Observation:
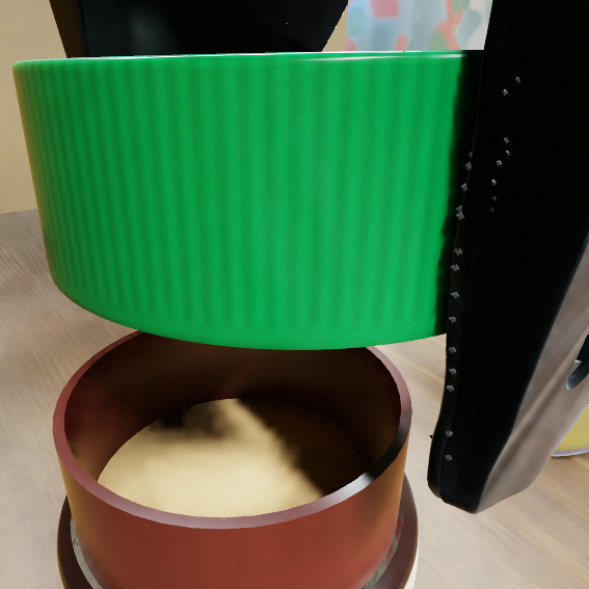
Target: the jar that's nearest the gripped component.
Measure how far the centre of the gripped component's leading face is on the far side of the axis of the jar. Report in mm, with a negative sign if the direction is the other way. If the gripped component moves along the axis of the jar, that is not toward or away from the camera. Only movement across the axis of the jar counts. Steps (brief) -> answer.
Lower end at (290, 236), jar at (234, 385)
Gap along the axis ≈ 26.5 mm
Pushed straight on, it lands at (288, 383)
Its miss has a component of 1.2 px farther from the camera
Scale that way ≈ 3.35 px/mm
Offset = 1.2 / 3.35 = 0.4 mm
Answer: 0.4

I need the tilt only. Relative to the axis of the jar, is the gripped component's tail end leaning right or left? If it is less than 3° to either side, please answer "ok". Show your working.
Lower end at (290, 236)
20 mm back along its center line: (291, 92)
If it were straight, that would be at (291, 92)
The difference has a component of 0.0 px left
At about 7.51 px/mm, that's 0.0 / 7.51 = 0.0 mm
Its tail end leans asin(0.0 / 20) = 0° that way
Answer: ok

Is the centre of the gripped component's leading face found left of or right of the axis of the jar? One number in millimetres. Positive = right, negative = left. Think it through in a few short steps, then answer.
Lower end at (290, 236), jar at (234, 385)
Gap along the axis ≈ 26.5 mm
Pushed straight on, it lands at (288, 383)
Its miss has a component of 54.0 px right
Scale that way ≈ 5.8 px/mm
Offset = 54.0 / 5.8 = 9.3 mm
Answer: 9.3

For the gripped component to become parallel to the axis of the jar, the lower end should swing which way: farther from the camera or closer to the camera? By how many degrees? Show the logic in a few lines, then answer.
Lower end at (290, 236)
20 mm back along its center line: (291, 92)
If it were straight, that would be at (291, 92)
The difference has a component of 0.1 px farther from the camera
At about 0.64 px/mm, that's 0.1 / 0.64 = 0.2 mm
Its tail end leans asin(0.2 / 20) = 1° that way, so its lower end points closer to the camera
Answer: 1° farther

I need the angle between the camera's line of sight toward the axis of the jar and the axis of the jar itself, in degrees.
55

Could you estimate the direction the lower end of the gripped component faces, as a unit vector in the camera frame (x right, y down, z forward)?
[0.02, 0.90, 0.43]

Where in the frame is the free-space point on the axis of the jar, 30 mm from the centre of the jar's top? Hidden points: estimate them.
(226, 215)
